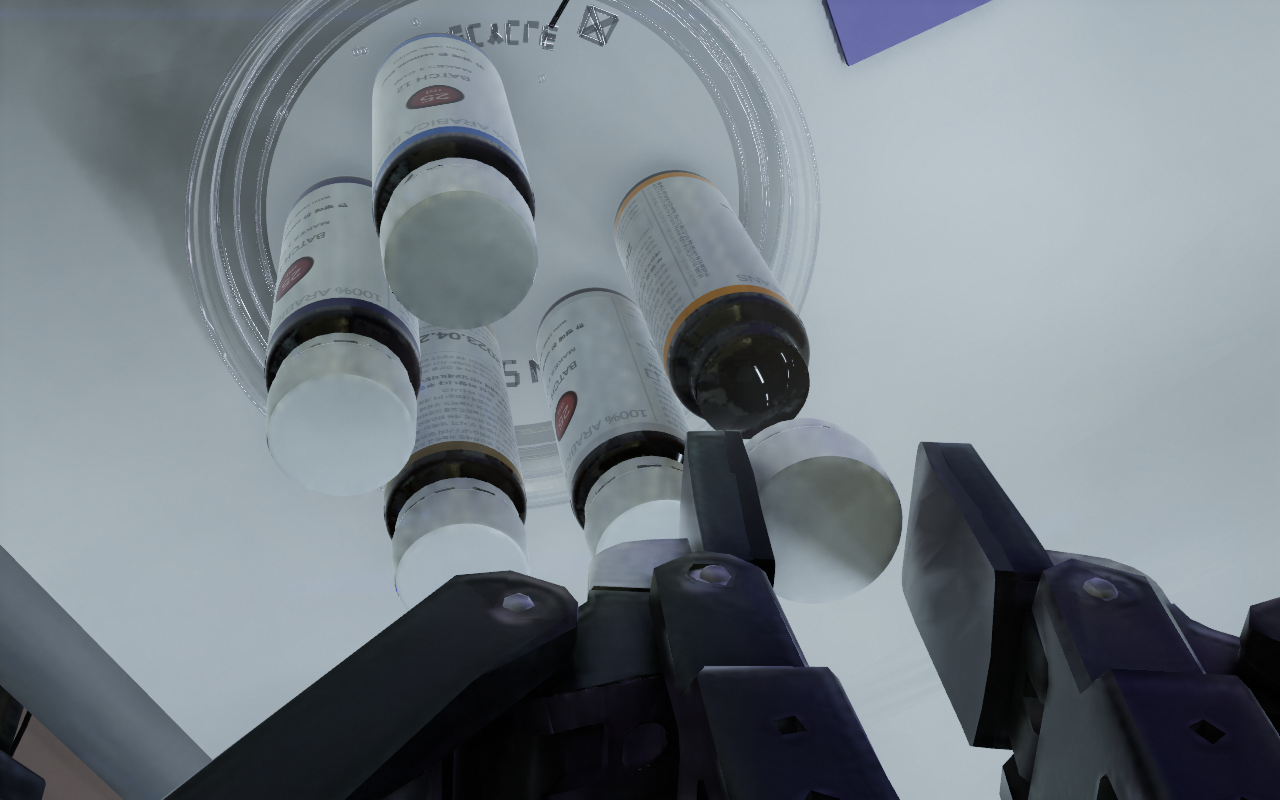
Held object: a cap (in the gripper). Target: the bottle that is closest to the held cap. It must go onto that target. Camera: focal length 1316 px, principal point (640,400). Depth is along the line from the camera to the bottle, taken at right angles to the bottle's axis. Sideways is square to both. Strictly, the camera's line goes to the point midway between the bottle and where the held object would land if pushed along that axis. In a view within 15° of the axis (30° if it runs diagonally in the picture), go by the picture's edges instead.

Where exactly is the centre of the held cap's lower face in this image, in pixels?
(798,487)

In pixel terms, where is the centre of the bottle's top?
(754,390)

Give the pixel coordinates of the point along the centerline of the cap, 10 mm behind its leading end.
(816,520)

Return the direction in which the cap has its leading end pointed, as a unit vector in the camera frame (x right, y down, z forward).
[-0.11, -0.35, 0.93]

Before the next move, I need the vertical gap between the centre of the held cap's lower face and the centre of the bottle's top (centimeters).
3.2 cm

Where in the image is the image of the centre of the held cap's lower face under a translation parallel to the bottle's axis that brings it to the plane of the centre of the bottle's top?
(741,373)

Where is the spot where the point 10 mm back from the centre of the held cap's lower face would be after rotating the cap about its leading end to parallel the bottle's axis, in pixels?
(819,530)

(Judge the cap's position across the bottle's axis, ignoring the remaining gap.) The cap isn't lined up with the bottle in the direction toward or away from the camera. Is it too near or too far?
Too near

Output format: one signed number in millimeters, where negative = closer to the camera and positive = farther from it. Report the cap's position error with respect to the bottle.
-4

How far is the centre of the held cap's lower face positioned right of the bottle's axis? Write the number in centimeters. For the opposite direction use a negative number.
-0.1

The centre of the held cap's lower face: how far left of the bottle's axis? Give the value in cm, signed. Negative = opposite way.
0.1

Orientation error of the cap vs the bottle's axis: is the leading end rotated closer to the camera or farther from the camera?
farther
